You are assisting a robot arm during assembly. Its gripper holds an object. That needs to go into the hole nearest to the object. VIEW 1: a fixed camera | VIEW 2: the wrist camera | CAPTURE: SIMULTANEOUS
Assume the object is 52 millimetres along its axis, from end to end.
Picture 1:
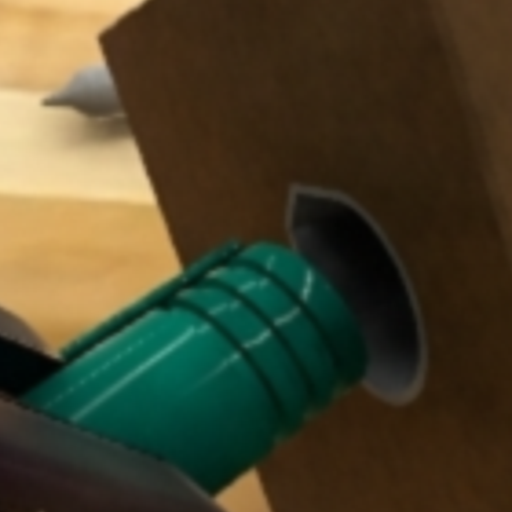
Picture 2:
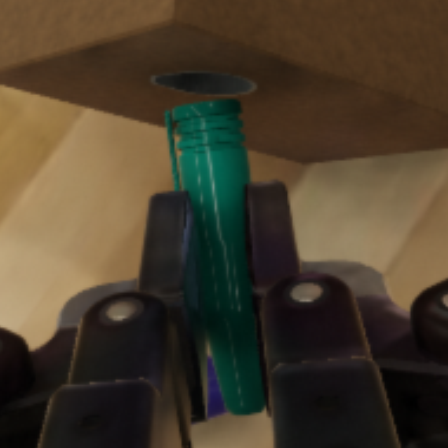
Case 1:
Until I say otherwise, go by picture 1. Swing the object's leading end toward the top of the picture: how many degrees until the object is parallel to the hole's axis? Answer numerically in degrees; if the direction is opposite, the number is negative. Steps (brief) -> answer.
Leading end at [305, 304]
10 mm back along its center line: [184, 392]
If it were straight, that would be at [163, 357]
The difference has a component of 40.3 px toward the bottom of the picture
At about 15.43 px/mm, that's 40.3 / 15.43 = 2.6 mm
Its back end leans asin(2.6 / 10) = 15° that way, so its leading end points toward the top of the picture
Answer: -15
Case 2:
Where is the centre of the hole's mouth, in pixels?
[352, 288]
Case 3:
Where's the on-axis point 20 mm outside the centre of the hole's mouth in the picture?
[61, 397]
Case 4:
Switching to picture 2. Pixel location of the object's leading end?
[201, 104]
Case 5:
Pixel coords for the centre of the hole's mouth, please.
[202, 83]
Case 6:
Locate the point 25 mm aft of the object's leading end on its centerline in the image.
[222, 249]
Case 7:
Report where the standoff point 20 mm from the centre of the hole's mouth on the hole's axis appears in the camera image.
[194, 197]
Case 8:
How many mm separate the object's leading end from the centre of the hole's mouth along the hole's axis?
3.8 mm
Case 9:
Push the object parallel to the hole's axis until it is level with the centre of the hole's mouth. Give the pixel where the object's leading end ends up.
[203, 83]
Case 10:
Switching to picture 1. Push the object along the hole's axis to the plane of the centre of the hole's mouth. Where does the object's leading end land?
[352, 286]
